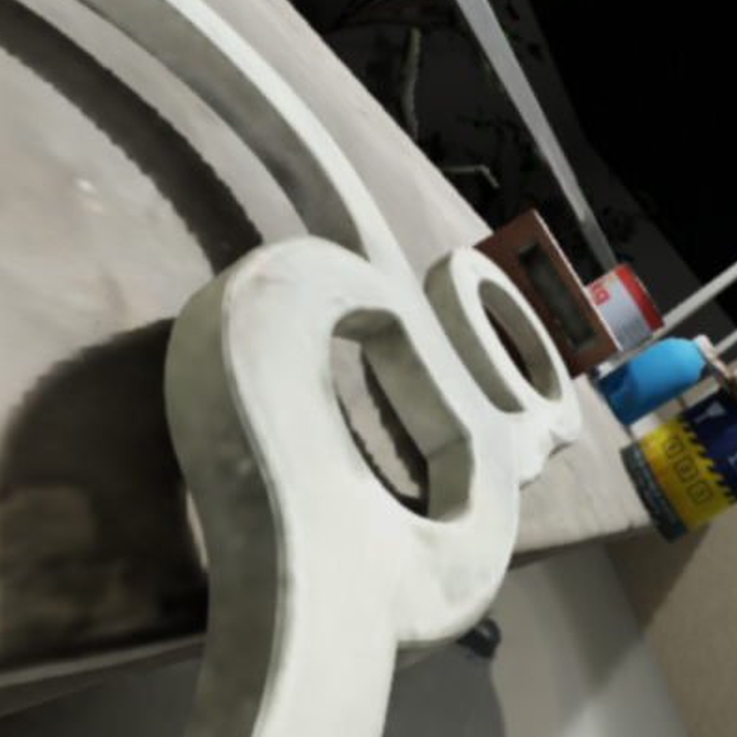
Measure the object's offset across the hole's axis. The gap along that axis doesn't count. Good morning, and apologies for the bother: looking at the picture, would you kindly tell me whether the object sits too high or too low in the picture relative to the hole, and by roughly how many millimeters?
Too low, by 17 mm

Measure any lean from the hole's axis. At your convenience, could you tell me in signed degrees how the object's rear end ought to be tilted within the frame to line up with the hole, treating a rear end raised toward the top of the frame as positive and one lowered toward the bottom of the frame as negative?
+10°

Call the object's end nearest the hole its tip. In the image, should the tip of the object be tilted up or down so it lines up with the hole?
down

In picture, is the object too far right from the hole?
No
